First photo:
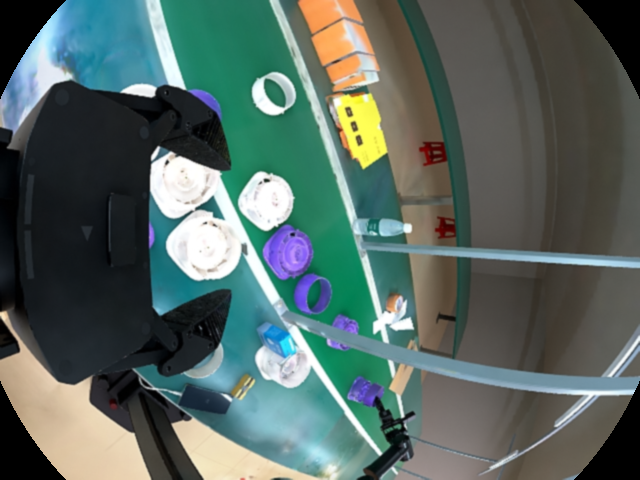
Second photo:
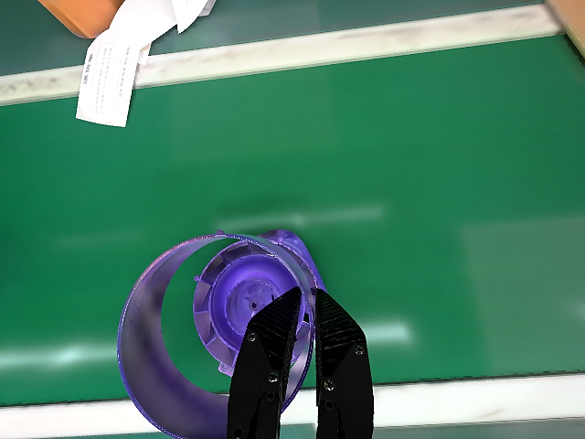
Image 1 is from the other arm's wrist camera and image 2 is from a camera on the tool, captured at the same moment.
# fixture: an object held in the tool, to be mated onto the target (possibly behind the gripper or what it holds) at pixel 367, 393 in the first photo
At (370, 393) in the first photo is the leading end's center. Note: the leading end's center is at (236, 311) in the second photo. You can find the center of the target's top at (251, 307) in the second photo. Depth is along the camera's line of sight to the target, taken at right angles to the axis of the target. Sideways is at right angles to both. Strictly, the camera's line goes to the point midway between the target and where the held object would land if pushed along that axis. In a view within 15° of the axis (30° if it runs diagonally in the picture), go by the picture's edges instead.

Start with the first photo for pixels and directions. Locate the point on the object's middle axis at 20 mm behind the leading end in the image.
(373, 395)
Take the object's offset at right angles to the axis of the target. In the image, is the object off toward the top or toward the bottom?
Top
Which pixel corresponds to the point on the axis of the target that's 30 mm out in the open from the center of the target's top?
(372, 395)
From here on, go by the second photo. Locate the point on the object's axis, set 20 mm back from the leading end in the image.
(229, 318)
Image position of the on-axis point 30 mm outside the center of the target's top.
(241, 316)
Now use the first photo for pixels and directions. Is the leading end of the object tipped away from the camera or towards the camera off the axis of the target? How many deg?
4° towards
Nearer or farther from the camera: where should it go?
farther
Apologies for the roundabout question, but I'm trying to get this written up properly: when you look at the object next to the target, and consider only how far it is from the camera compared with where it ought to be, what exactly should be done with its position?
Move it farther from the camera
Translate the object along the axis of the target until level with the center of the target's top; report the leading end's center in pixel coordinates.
(367, 392)
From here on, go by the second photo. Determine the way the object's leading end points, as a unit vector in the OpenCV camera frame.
[0.00, 0.17, 0.99]
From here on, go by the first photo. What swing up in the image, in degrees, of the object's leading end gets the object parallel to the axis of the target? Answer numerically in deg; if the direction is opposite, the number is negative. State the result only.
-1
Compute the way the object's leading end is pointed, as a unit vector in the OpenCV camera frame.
[-0.76, -0.11, 0.64]
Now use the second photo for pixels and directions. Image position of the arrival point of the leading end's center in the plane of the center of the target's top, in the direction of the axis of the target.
(242, 306)
